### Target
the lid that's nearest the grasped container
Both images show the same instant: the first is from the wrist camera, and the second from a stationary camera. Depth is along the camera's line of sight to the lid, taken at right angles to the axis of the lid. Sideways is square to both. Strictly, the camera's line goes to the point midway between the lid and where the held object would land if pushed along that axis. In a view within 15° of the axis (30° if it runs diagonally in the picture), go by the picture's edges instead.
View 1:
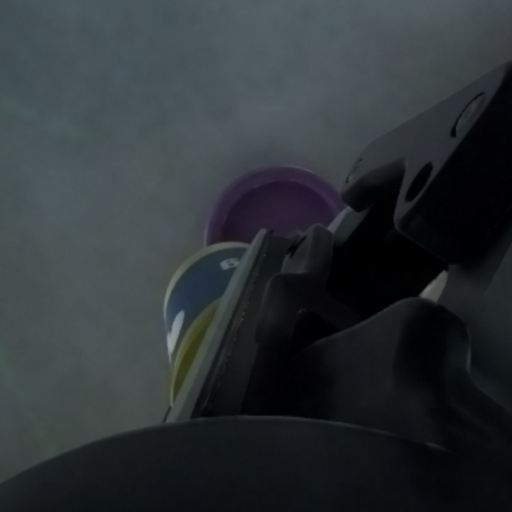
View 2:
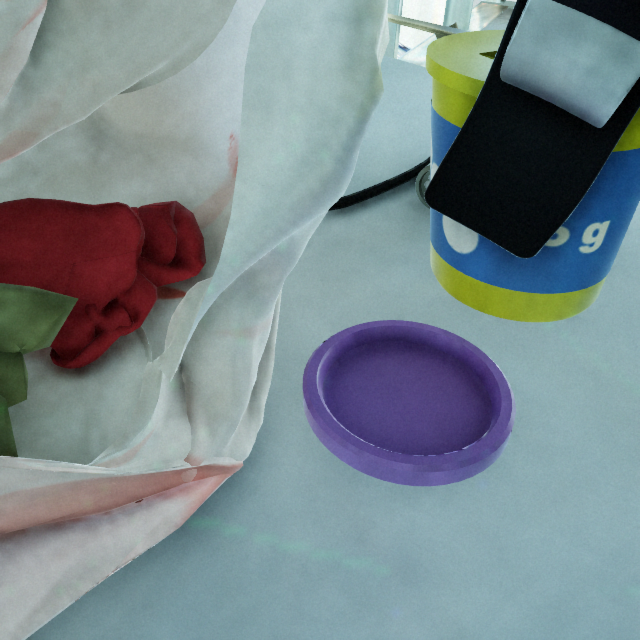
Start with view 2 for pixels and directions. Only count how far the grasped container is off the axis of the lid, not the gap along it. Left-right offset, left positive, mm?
-17 mm

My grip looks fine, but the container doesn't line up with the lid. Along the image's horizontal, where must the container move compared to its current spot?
To the left of it.

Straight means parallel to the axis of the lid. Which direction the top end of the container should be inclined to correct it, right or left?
It should be inclined to the right.

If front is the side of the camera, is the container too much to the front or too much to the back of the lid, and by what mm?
Too much to the back, 17 mm.

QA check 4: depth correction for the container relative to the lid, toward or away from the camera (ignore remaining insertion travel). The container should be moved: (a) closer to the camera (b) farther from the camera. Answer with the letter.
a
